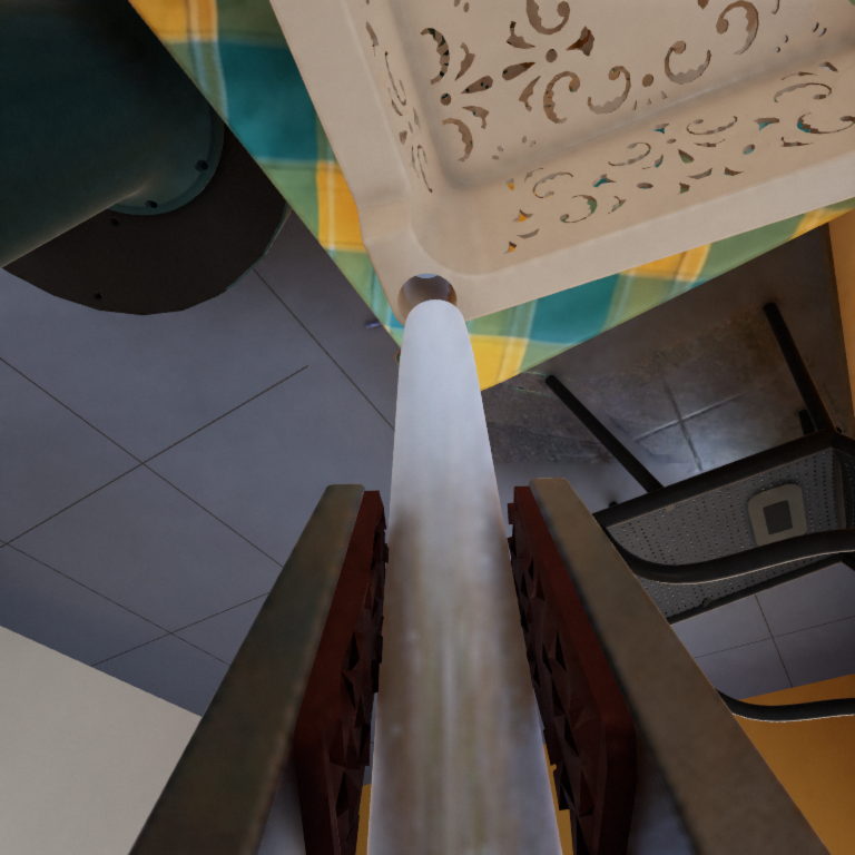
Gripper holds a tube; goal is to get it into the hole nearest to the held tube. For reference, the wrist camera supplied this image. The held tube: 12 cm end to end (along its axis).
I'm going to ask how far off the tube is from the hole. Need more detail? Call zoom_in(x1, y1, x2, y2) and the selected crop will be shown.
zoom_in(290, 180, 590, 480)
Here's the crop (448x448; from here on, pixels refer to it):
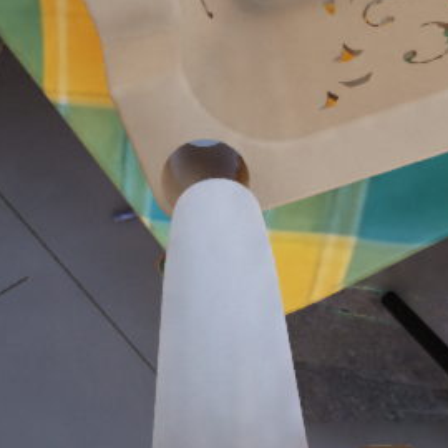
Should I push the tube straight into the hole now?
No. Move the tube 1.9 mm left. Then push it straight in.
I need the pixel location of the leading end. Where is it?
(217, 219)
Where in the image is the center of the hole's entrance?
(205, 181)
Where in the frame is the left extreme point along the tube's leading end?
(172, 220)
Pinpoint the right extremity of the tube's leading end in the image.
(261, 218)
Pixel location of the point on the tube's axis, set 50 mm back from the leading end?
(227, 414)
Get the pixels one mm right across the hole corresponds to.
5.4
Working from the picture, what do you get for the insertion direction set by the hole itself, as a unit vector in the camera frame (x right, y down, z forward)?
[-0.01, -0.64, 0.77]
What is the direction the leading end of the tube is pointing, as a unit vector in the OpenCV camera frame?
[-0.01, -0.61, 0.79]
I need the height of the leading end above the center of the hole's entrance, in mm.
14.6 mm
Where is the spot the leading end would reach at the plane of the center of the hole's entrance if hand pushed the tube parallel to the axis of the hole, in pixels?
(215, 180)
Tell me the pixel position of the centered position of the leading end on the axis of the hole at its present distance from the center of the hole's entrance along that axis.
(205, 220)
